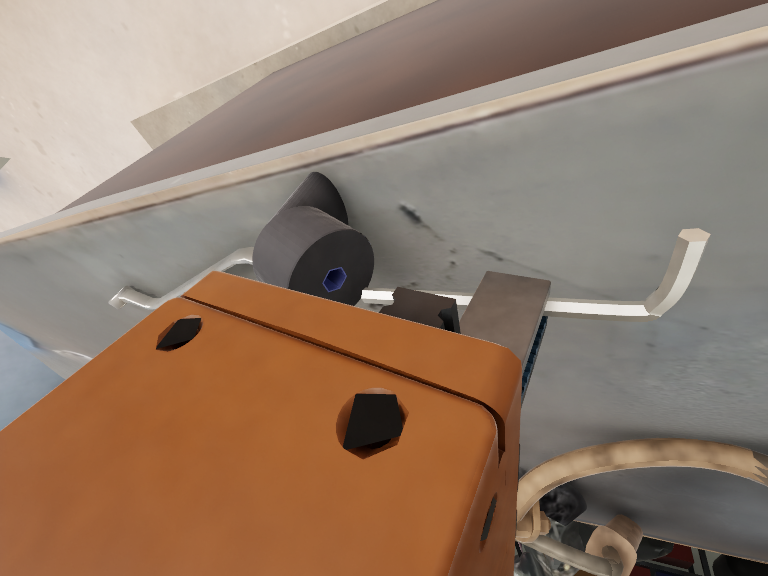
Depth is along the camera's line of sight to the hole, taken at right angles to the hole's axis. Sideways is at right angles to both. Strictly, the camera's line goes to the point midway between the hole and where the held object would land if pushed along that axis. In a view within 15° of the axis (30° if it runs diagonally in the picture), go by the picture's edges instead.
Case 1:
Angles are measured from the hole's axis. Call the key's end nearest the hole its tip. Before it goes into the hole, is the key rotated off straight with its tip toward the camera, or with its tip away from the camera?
It's rotated with its tip toward the camera.
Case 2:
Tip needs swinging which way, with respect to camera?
Away from the camera.
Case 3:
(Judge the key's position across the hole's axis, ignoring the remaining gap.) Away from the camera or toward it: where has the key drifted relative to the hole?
Away from it
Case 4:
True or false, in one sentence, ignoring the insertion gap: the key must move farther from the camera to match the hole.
False, it must not move farther from the camera.
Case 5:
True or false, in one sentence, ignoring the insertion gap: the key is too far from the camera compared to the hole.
True, it is too far from the camera.
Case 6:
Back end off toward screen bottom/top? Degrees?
Toward screen top, 29°
